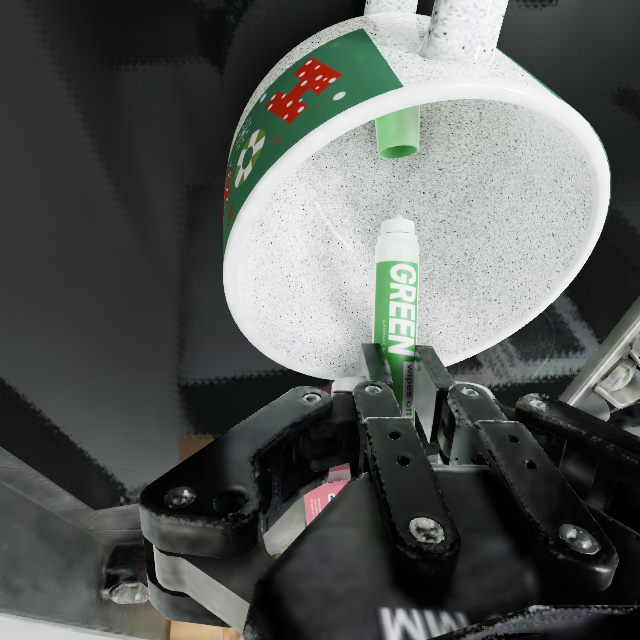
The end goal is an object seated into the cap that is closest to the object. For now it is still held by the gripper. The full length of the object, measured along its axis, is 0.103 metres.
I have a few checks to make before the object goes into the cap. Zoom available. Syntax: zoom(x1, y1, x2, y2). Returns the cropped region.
zoom(300, 110, 560, 370)
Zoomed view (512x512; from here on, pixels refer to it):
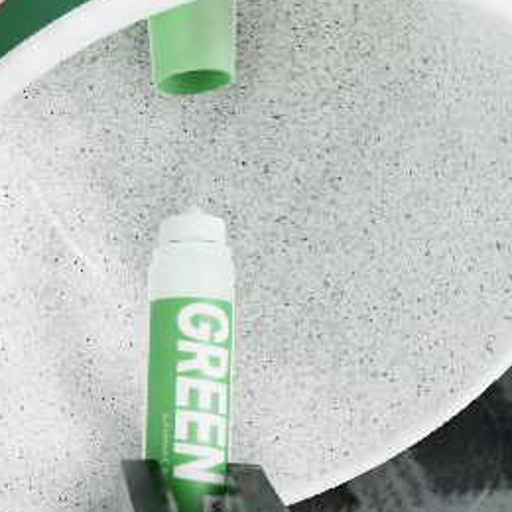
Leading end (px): (193, 205)
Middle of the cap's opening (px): (193, 82)
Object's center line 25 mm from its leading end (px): (189, 323)
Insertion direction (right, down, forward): [-0.05, -1.00, -0.05]
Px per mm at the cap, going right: 5.1
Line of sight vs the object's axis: 73°
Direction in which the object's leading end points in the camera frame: [0.04, -1.00, 0.05]
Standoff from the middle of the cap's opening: 22.7 mm
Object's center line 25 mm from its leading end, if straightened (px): (197, 325)
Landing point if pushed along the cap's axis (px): (188, 96)
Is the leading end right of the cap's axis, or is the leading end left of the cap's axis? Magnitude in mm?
1.2 mm left
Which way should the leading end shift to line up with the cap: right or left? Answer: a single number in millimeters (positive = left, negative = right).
-1.2
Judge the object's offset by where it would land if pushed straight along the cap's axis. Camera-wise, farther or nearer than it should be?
Farther
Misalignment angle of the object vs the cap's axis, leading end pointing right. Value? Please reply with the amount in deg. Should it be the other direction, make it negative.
4
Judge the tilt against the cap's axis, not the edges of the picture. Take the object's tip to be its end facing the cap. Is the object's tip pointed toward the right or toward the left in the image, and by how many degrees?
Toward the right, 4°
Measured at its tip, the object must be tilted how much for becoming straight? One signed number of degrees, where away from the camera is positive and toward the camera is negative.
-7°
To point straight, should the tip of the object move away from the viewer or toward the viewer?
toward
